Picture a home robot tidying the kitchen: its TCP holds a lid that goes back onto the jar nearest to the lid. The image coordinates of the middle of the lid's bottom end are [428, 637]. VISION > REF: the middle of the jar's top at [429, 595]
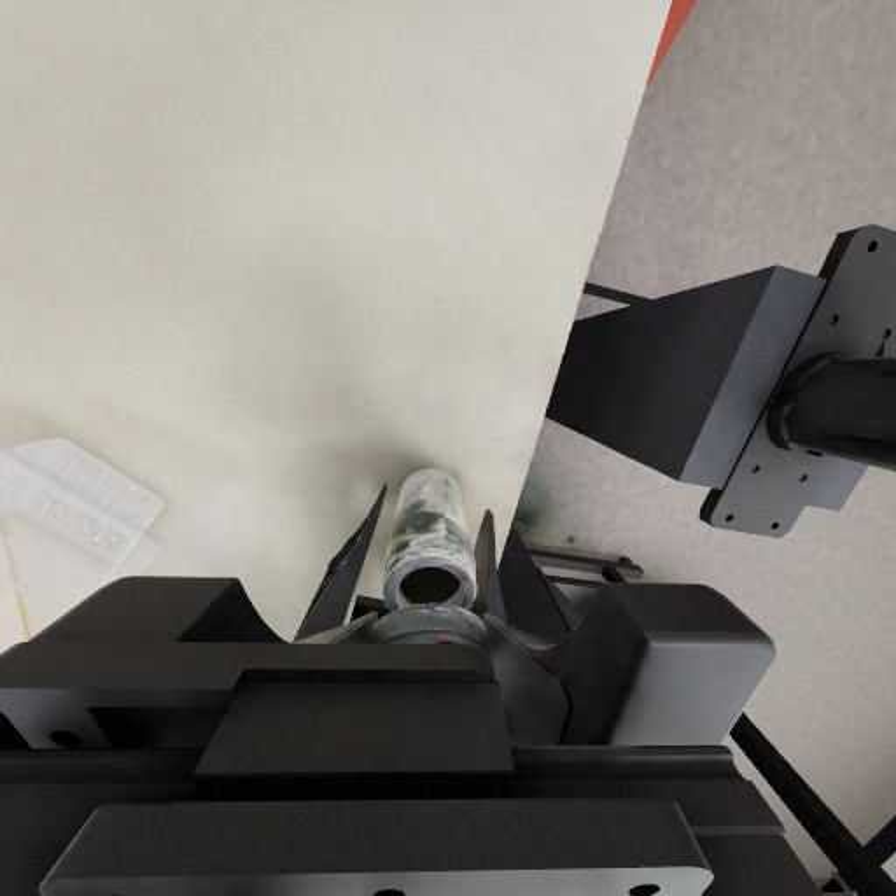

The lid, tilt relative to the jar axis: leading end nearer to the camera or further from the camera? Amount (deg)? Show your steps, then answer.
Leading end at [428, 637]
10 mm back along its center line: [428, 662]
If it were straight, that would be at [428, 659]
The difference has a component of 4.4 px further from the camera
At about 1.81 px/mm, that's 4.4 / 1.81 = 2.4 mm
Its tail end leans asin(2.4 / 10) = 14° that way, so its leading end points nearer to the camera
Final answer: nearer, 14 degrees
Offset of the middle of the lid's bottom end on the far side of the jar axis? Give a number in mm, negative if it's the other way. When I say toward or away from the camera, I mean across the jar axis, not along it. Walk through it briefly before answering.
Leading end at [428, 637], jar at [429, 595]
Gap along the axis ≈ 15.0 mm
Pushed straight on, it lands at [428, 609]
Its miss has a component of 14.6 px further from the camera
Scale that way ≈ 1.65 px/mm
Offset = 14.6 / 1.65 = 8.8 mm
Final answer: 8.8
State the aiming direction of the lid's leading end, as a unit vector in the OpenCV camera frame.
[-0.06, -0.51, 0.86]
